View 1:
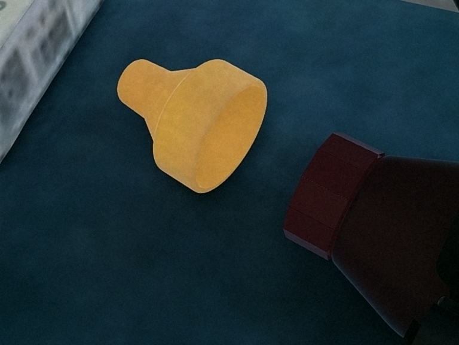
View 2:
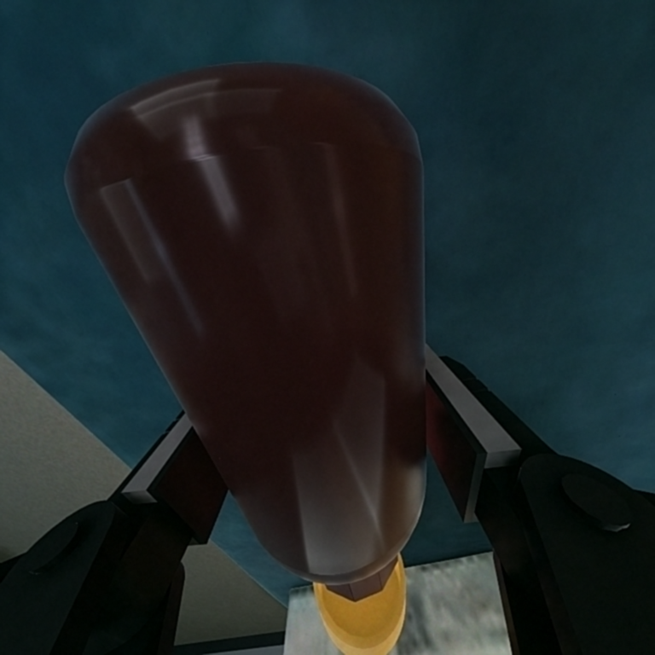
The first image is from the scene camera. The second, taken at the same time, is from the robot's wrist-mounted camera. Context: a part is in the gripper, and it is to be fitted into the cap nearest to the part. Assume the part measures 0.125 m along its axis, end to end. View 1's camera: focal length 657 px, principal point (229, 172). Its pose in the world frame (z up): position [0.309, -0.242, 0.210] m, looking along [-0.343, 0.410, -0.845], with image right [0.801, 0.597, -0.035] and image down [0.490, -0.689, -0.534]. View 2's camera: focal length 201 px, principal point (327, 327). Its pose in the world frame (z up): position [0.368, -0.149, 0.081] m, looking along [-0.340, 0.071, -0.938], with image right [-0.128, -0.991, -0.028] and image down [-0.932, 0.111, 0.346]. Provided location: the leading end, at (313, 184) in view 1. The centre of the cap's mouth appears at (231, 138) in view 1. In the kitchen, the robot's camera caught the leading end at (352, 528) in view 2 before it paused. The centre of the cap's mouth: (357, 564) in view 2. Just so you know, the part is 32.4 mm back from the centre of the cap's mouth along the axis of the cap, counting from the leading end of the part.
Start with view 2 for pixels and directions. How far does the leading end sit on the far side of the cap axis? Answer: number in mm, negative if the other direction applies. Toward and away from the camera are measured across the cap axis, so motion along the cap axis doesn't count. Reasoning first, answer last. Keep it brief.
View 2: leading end at (352, 528), cap at (357, 564)
View 1: leading end at (313, 184), cap at (231, 138)
Let g be the gap along the axis, d the offset away from view 2's camera, and s the offset to the right in view 2
s ≈ 0.1 mm
In view 2 it looks 9.7 mm out along the axis: 0.34 g + 0.94 d = 9.7
In view 1 it looks 29.6 mm out along the axis: 0.93 g + 0.34 d - 0.14 s = 29.6
Solving: g = 32.3 mm, d = -1.4 mm
Answer: -1.4
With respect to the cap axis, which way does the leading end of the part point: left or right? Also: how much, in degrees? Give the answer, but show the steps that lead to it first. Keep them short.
Leading end at (352, 528)
50 mm back along its center line: (330, 442)
If it were straight, that would be at (338, 438)
The difference has a component of 8.6 px left
At about 3.06 px/mm, that's 8.6 / 3.06 = 2.8 mm
Its rear end leans asin(2.8 / 50) = 3° that way, so its leading end points right
Answer: Right, 3°
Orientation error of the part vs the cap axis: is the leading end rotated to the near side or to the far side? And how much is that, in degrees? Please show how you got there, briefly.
Leading end at (352, 528)
50 mm back along its center line: (330, 442)
If it were straight, that would be at (338, 438)
The difference has a component of 2.1 px to the near side
At about 2.66 px/mm, that's 2.1 / 2.66 = 0.8 mm
Its rear end leans asin(0.8 / 50) = 1° that way, so its leading end points to the far side
Answer: Far side, 1°
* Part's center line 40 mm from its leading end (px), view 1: (432, 245)
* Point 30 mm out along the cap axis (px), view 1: (306, 182)
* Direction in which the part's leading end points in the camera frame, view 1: [-0.83, -0.44, 0.34]
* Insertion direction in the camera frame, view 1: [-0.80, -0.49, 0.34]
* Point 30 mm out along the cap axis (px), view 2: (351, 527)
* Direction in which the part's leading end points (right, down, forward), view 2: [0.18, 0.92, 0.36]
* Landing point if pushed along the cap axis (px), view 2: (358, 569)
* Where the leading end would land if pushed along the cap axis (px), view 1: (230, 136)
